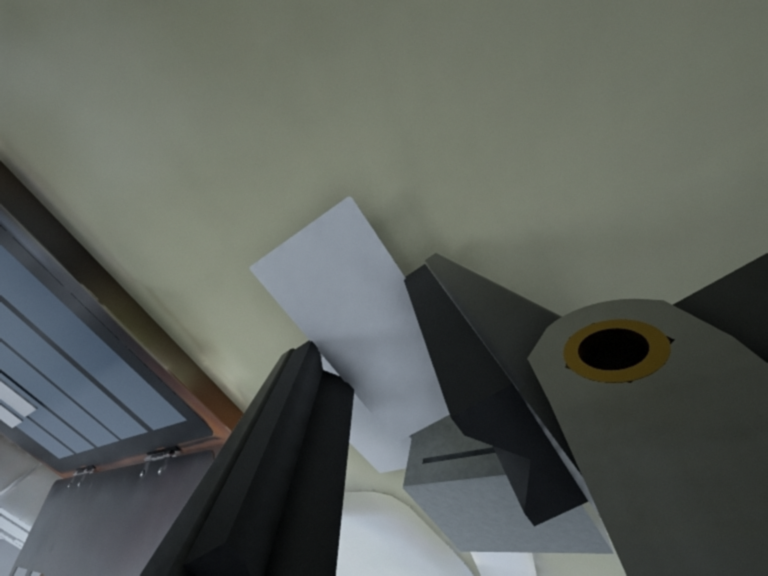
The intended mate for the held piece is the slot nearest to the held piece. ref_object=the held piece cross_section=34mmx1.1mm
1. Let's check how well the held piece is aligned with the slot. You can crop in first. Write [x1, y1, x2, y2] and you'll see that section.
[200, 200, 570, 570]
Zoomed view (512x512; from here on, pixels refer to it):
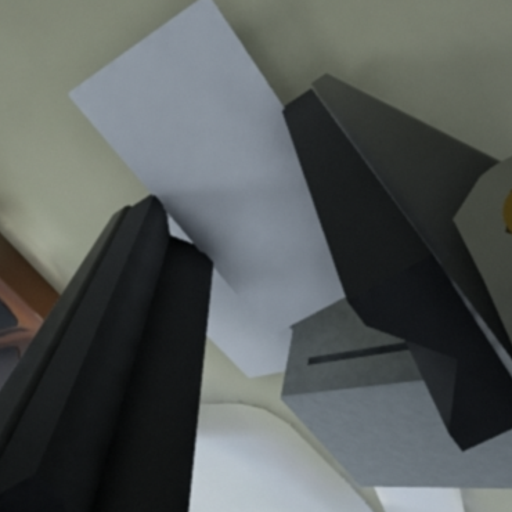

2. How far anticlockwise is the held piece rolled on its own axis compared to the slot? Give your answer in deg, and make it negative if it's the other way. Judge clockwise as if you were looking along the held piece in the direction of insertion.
19

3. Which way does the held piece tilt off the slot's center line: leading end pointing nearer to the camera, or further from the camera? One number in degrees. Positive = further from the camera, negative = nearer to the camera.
1

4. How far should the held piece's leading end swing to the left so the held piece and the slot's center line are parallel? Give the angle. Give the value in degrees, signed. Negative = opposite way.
-1

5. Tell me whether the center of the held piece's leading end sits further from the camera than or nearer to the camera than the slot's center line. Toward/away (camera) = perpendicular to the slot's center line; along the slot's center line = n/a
further
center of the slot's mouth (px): [368, 352]
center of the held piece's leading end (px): [330, 302]
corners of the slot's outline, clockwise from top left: [308, 357], [438, 336], [439, 345], [307, 365]
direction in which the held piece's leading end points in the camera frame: [0.55, 0.79, 0.27]
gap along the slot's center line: 16.1 mm
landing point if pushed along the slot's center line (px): [363, 344]
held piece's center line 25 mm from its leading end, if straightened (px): [273, 229]
